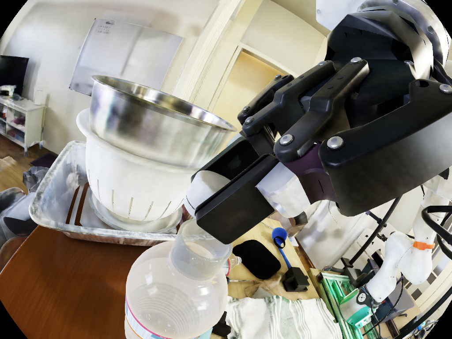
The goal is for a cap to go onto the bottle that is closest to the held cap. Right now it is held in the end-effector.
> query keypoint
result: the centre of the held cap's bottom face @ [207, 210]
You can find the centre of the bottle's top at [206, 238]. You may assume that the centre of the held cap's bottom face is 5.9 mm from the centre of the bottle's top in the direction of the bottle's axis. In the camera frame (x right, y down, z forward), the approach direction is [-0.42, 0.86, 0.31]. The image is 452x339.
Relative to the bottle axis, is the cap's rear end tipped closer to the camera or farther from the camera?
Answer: farther
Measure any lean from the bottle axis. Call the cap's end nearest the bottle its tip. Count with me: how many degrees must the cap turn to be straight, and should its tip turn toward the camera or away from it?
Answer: 3 degrees, away from the camera.
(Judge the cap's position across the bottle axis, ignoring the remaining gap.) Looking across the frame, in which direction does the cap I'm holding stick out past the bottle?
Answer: To the left.
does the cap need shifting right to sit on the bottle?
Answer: yes
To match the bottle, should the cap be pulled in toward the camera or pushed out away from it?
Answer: Pulled in
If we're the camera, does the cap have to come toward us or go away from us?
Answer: toward us
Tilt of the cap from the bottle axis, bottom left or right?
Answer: left
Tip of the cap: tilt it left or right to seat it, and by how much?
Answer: Right by 4°
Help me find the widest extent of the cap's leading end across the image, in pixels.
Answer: 54 px
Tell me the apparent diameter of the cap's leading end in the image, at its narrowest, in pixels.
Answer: 27 px
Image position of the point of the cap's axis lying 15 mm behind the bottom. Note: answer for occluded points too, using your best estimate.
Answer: [222, 185]
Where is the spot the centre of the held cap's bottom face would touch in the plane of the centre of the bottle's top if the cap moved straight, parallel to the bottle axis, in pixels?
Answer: [203, 218]
